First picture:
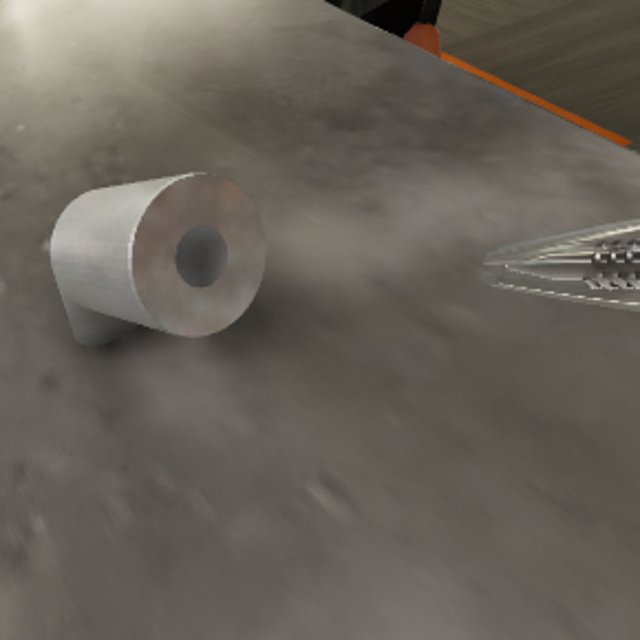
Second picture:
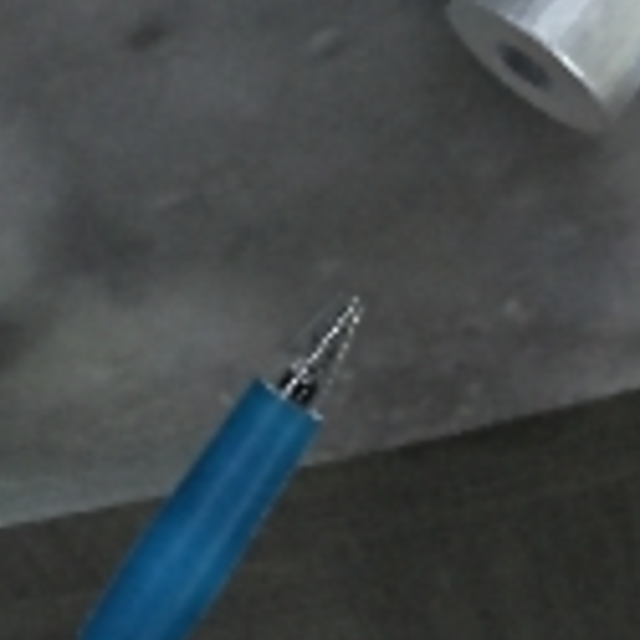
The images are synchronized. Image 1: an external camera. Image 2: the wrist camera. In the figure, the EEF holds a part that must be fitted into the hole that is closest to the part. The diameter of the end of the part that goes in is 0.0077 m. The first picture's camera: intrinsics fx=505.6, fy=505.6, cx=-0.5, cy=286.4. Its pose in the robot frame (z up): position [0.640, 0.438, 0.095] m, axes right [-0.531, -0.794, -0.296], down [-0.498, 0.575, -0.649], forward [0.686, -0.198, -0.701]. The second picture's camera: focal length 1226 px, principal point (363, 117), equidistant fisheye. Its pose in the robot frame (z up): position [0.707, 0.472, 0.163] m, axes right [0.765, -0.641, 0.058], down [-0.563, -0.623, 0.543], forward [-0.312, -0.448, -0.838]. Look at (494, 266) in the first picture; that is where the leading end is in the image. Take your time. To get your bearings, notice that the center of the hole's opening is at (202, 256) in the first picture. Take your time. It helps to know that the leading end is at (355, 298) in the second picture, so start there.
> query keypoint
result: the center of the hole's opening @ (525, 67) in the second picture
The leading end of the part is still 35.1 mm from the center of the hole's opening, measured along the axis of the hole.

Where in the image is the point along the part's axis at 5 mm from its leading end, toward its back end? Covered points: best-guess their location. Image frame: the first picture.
(574, 265)
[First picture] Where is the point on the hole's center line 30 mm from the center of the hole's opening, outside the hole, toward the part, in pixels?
(413, 270)
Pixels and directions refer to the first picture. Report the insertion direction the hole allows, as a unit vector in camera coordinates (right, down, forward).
[-0.31, -0.10, 0.95]
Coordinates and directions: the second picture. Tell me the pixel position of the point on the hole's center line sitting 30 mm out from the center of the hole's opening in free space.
(373, 256)
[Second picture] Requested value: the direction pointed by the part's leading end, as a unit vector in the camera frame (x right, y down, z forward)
[0.55, -0.83, 0.15]
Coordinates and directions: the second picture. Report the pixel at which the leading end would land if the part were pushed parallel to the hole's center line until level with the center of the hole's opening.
(532, 78)
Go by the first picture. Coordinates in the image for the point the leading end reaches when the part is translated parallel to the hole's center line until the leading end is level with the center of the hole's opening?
(214, 252)
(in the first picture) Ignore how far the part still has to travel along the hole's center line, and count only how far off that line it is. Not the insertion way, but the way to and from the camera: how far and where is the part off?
2.3 mm too far from the camera
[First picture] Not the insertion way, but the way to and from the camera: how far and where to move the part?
2.3 mm closer to the camera
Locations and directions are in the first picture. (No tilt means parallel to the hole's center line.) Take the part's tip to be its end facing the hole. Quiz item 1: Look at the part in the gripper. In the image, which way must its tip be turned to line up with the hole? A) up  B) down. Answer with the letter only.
A
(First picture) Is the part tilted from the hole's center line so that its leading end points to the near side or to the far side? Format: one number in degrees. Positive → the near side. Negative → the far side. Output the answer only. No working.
3
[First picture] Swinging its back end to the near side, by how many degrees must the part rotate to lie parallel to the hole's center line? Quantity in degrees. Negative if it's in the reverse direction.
3
